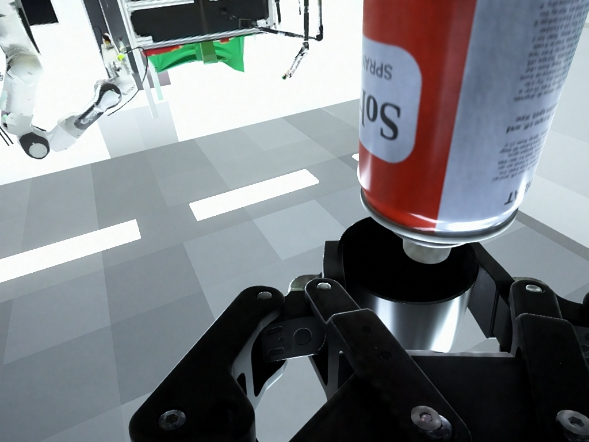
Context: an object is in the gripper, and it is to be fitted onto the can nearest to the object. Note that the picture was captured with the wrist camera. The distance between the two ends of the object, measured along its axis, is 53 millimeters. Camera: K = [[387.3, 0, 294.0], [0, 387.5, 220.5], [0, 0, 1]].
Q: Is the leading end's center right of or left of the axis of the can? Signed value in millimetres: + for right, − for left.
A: -7.2
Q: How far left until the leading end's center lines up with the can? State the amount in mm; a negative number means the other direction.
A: -7.2
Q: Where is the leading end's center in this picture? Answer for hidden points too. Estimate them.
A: (405, 251)
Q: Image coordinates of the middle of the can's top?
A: (425, 250)
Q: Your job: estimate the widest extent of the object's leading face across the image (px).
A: 143
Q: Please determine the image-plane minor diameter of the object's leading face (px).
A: 89
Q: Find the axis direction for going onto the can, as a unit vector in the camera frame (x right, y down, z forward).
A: [-0.07, -0.81, -0.58]
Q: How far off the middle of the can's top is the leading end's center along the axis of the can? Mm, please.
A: 2.3 mm
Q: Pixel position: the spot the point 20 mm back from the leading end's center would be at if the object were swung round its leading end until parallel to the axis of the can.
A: (400, 288)
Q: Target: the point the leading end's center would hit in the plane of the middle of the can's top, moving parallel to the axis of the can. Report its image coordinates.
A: (406, 247)
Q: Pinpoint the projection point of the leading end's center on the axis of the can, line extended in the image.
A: (425, 254)
